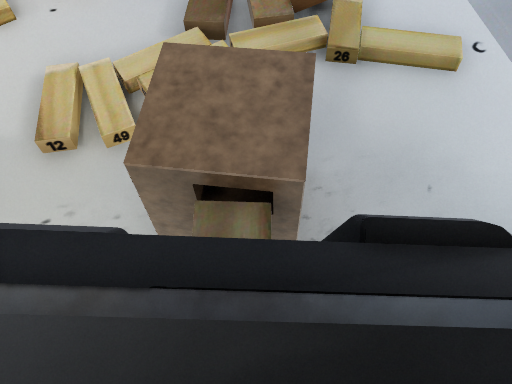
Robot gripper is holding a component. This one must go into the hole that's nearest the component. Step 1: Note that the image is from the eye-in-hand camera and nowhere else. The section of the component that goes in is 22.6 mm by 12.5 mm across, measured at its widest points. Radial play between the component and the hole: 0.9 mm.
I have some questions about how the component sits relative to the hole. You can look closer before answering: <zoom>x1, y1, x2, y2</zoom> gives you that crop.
<zoom>170, 120, 330, 280</zoom>
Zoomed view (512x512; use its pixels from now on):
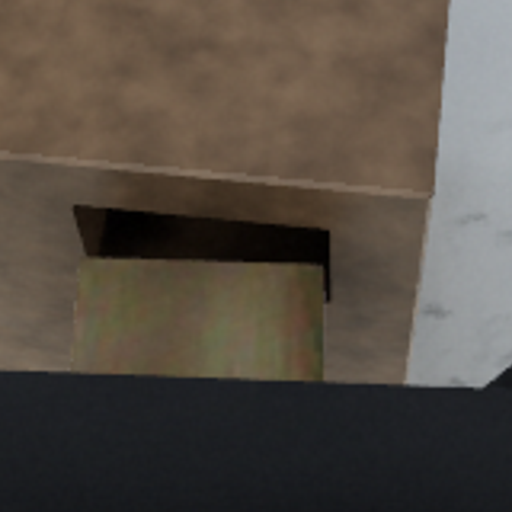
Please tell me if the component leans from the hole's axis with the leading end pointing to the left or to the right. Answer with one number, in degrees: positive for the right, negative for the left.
-7
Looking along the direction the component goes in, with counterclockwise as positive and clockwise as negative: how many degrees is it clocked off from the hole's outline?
-4°
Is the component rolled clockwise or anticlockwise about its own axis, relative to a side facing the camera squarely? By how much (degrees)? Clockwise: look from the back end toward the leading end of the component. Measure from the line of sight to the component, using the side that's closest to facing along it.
1° anticlockwise
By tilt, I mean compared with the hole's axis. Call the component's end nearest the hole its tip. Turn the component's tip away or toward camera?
away
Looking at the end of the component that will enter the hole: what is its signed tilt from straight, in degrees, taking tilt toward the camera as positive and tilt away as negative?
3°
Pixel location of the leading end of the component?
(202, 287)
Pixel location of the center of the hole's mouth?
(205, 255)
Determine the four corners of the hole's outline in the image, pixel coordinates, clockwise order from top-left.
(71, 204), (332, 229), (330, 303), (91, 279)
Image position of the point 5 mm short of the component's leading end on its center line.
(201, 336)
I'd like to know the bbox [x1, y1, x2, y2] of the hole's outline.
[71, 204, 332, 303]
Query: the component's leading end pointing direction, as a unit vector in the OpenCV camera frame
[0.01, -0.89, 0.45]
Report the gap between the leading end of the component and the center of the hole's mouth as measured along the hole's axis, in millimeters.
4
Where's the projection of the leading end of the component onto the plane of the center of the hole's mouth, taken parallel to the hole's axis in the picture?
(208, 255)
